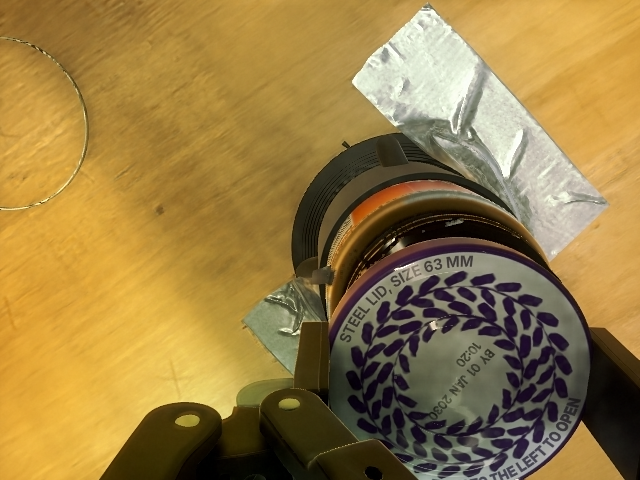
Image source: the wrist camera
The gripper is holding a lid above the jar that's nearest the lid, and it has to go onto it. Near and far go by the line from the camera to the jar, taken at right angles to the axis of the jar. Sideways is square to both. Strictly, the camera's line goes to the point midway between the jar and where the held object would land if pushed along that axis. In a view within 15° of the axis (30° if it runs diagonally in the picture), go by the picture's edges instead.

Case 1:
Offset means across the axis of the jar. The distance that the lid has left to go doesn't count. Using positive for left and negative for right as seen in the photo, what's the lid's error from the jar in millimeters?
+5 mm
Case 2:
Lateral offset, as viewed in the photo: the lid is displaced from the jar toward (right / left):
Left
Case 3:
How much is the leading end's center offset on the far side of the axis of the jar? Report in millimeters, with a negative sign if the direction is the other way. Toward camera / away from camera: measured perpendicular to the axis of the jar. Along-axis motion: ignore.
3
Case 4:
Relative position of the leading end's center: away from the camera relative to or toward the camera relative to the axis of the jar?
Away
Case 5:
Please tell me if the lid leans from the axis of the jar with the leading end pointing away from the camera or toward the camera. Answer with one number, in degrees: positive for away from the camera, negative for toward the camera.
-4
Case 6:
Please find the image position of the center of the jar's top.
[458, 335]
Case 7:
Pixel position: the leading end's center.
[450, 361]
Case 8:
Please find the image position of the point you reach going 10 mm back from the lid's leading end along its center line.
[459, 379]
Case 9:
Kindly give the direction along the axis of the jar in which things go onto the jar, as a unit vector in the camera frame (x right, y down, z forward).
[0.02, -0.17, 0.99]
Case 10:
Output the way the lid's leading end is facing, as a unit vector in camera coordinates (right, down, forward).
[-0.01, -0.23, 0.97]
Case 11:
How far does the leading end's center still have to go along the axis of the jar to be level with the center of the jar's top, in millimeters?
6 mm
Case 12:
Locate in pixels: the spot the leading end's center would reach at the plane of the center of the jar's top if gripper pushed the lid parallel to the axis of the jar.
[446, 353]
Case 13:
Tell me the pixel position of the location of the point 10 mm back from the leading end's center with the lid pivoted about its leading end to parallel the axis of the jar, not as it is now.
[457, 376]
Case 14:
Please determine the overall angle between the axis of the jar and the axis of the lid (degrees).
4°
